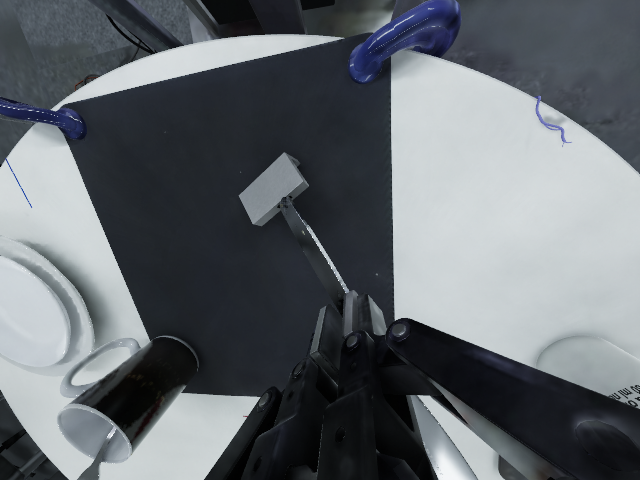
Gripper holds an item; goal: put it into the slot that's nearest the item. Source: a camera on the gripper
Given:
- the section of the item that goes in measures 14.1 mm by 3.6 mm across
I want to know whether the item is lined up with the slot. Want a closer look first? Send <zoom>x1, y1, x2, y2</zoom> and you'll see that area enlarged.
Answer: <zoom>240, 160, 340, 260</zoom>
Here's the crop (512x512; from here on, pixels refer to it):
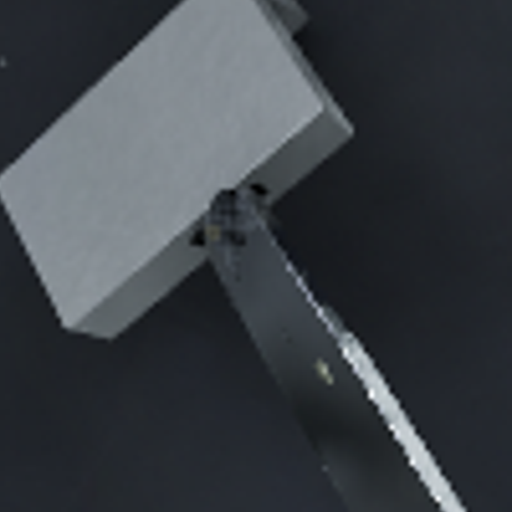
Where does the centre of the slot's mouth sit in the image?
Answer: (228, 216)
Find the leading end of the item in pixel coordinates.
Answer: (219, 202)
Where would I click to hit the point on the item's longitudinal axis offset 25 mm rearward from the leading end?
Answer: (295, 327)
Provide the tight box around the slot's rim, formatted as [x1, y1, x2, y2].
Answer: [186, 181, 270, 248]
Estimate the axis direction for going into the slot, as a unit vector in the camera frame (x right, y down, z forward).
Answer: [-0.50, -0.81, 0.31]
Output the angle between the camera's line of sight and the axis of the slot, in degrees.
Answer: 57.2
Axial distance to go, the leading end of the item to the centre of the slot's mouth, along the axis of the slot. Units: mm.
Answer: 1 mm
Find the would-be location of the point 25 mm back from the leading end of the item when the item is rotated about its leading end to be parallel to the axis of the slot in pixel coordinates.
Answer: (294, 330)
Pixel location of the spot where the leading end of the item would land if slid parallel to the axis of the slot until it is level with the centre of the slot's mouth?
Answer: (215, 195)
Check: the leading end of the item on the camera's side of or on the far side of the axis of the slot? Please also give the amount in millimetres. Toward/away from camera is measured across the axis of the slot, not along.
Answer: 7 mm to the camera's side
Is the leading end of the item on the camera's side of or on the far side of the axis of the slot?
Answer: camera's side
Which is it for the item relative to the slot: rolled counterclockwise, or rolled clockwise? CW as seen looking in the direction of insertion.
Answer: counterclockwise
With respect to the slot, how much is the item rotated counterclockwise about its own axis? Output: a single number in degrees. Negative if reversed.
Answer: 23.2
